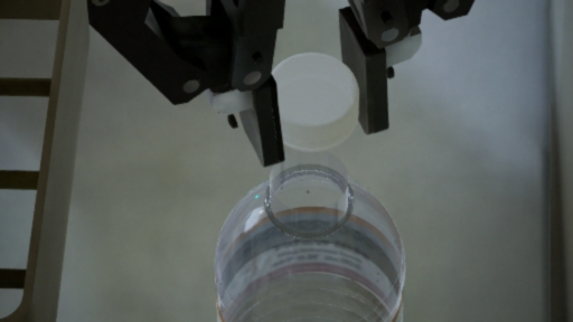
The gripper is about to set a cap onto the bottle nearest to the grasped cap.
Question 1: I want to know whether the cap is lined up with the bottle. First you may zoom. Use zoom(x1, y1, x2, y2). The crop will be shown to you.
zoom(160, 20, 420, 280)
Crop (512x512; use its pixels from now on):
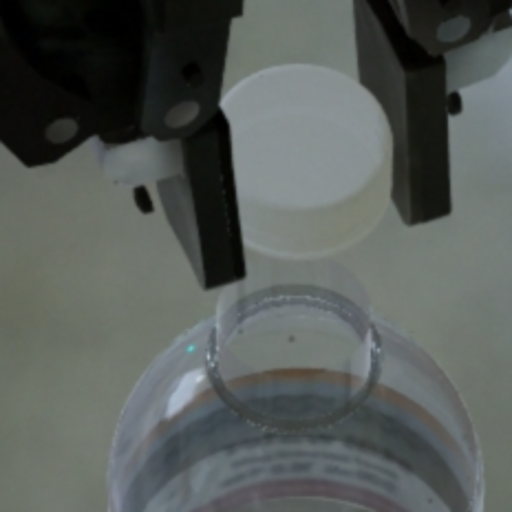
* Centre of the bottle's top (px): (294, 351)
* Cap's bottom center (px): (297, 182)
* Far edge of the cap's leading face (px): (297, 104)
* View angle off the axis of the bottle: 36.0°
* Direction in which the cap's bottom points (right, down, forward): [-0.03, 0.54, 0.84]
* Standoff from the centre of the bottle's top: 43.4 mm
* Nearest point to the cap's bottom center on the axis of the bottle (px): (292, 183)
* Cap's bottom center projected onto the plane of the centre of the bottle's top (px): (298, 349)

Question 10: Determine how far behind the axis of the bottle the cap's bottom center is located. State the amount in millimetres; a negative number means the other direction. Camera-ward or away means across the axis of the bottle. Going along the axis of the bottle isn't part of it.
+0.3

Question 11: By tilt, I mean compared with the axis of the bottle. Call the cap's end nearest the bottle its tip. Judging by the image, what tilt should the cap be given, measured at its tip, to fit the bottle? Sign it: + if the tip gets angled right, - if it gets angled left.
2.3°

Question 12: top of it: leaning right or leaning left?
right

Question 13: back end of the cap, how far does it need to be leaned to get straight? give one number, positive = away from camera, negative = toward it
+4.6°

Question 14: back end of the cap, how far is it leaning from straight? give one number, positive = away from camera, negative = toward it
-4.6°

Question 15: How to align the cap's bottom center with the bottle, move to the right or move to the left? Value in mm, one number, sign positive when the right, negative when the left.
-0.7
